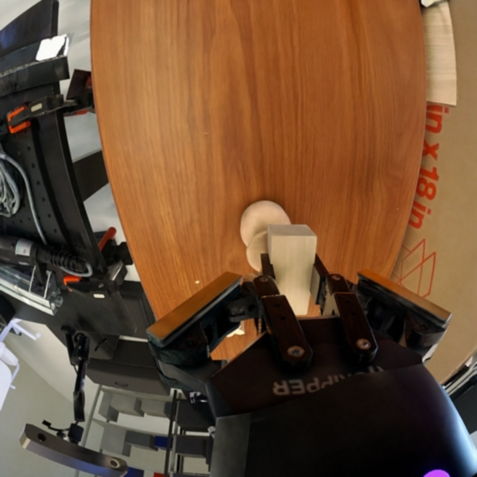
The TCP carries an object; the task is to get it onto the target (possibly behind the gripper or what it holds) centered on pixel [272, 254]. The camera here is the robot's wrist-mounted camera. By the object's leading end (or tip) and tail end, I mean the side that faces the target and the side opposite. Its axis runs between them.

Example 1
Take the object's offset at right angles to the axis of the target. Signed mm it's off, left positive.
-8.2 mm
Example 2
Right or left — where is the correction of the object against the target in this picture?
Left
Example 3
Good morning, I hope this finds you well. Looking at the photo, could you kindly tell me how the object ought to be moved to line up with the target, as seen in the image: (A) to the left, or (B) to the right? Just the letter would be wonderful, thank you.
A
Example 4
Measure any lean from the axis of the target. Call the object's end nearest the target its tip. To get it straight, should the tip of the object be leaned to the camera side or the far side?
Lean it 13° to the camera side.
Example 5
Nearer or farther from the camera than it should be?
farther
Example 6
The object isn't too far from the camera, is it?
Yes, it is.
